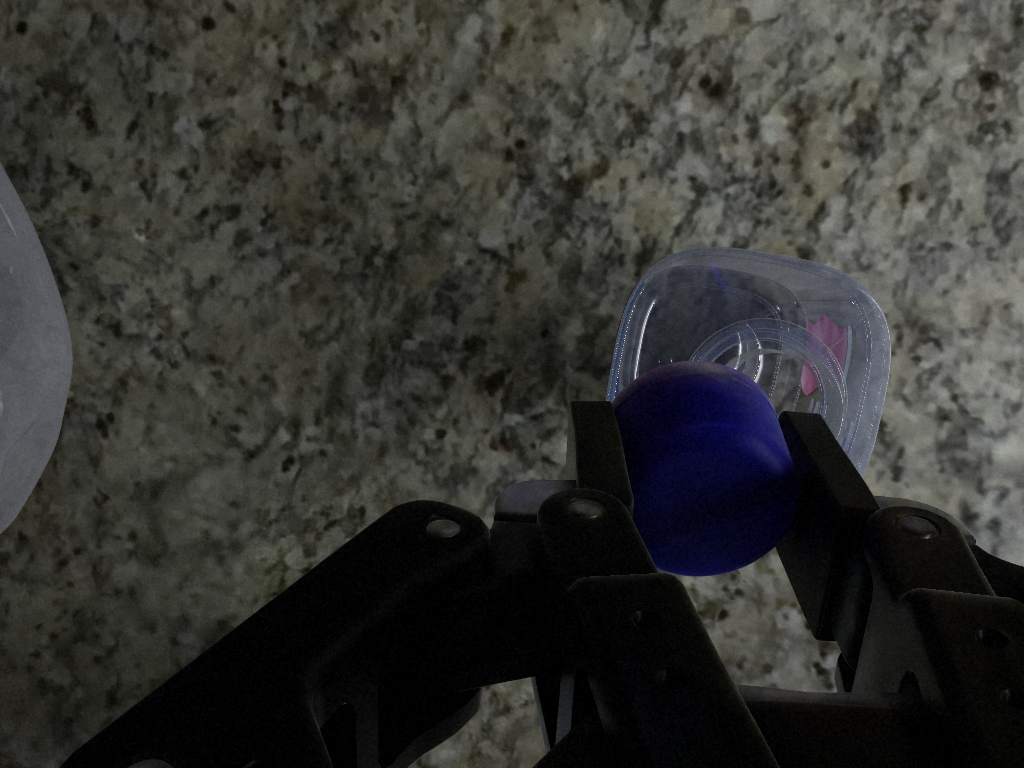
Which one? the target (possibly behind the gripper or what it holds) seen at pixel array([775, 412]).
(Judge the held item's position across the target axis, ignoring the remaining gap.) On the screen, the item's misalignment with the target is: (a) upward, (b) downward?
(b) downward
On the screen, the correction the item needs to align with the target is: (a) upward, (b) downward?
(a) upward
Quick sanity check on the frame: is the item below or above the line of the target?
Below
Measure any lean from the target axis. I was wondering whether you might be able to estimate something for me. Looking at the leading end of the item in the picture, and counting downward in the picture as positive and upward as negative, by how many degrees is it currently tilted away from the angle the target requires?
-24°
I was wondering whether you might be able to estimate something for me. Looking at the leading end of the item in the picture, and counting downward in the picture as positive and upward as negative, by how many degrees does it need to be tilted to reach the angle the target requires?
+24°
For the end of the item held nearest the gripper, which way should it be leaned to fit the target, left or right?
left
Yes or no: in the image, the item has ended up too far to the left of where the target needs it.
Yes
